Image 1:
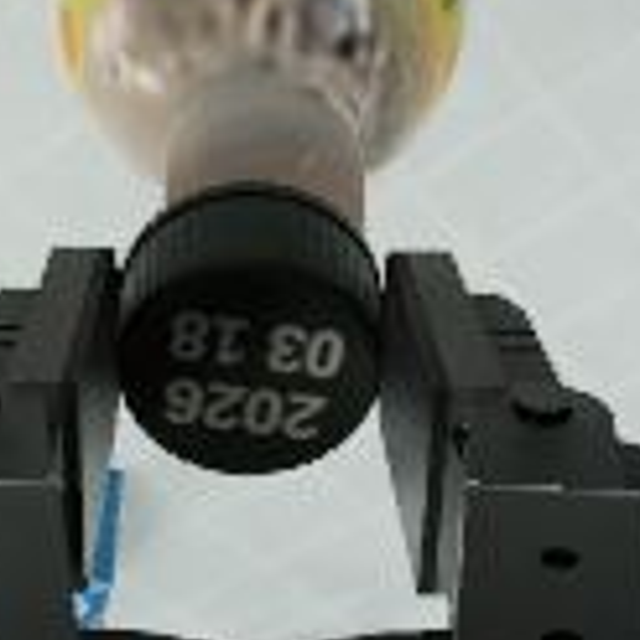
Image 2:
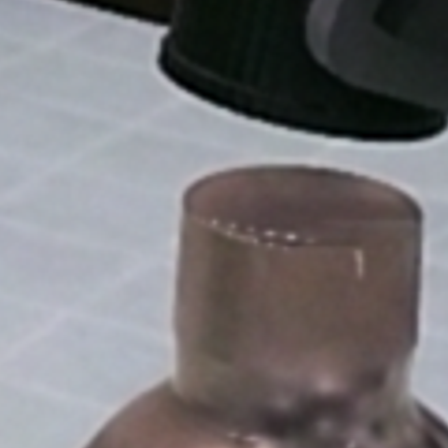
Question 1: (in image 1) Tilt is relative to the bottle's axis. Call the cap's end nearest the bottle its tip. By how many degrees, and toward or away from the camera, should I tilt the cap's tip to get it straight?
9 degrees, toward the camera.

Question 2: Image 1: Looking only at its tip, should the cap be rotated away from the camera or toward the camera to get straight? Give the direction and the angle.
Toward the camera, 9°

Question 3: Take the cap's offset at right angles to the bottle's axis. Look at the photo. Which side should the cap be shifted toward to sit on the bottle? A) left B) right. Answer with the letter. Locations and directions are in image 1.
B
